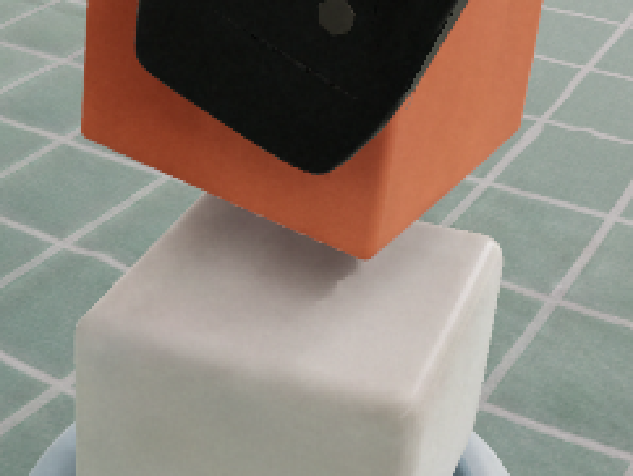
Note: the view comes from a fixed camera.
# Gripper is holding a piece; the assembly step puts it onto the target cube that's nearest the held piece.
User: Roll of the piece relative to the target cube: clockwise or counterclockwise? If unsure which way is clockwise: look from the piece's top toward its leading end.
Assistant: clockwise
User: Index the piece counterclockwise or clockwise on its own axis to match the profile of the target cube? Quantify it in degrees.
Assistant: 12° counterclockwise
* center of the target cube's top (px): [303, 275]
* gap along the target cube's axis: 0.67 cm
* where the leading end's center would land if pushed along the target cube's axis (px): [305, 192]
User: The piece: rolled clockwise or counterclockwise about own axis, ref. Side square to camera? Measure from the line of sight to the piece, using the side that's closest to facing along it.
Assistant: clockwise
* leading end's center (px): [308, 136]
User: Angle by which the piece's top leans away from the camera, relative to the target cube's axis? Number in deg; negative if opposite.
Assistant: -1
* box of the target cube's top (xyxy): [70, 169, 506, 415]
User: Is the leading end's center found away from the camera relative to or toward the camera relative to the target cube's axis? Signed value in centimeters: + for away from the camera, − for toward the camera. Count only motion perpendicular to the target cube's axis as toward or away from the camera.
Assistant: 1.66
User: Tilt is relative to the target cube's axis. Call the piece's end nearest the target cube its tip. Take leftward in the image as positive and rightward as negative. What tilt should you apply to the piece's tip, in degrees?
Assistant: -4°
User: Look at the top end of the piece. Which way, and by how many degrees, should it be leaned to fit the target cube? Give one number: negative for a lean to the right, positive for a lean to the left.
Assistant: +4°
